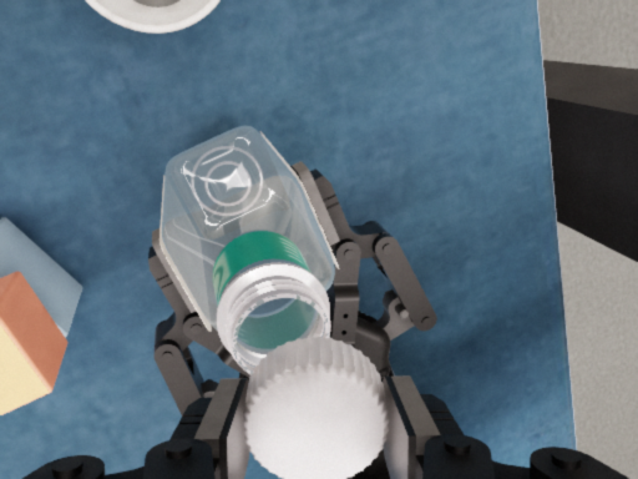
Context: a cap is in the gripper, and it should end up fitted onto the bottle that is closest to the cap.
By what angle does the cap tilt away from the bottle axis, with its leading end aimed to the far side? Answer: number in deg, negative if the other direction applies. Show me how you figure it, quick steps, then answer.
Leading end at [315, 396]
10 mm back along its center line: [315, 420]
If it were straight, that would be at [324, 419]
The difference has a component of 2.1 px to the near side
At about 3.18 px/mm, that's 2.1 / 3.18 = 0.7 mm
Its back end leans asin(0.7 / 10) = 4° that way, so its leading end points to the far side
Answer: 4
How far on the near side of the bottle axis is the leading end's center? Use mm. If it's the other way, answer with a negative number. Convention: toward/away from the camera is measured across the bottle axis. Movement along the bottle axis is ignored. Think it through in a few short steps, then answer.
Leading end at [315, 396], bottle at [282, 339]
Gap along the axis ≈ 25.5 mm
Pushed straight on, it lands at [296, 347]
Its miss has a component of 12.9 px to the far side
Scale that way ≈ 2.8 px/mm
Offset = 12.9 / 2.8 = 4.6 mm
Answer: -4.6
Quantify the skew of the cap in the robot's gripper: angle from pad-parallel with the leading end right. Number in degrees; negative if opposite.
0
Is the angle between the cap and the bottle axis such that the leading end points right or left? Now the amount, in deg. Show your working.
Leading end at [315, 396]
10 mm back along its center line: [315, 420]
If it were straight, that would be at [324, 419]
The difference has a component of 8.6 px left
At about 4.01 px/mm, that's 8.6 / 4.01 = 2.1 mm
Its back end leans asin(2.1 / 10) = 12° that way, so its leading end points right
Answer: Right, 12°
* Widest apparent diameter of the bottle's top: 101 px
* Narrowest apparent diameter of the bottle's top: 85 px
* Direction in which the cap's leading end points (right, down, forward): [-0.01, -0.35, 0.94]
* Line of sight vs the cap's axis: 36°
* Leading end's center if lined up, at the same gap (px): [299, 387]
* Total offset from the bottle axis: 5.5 mm
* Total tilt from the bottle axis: 13°
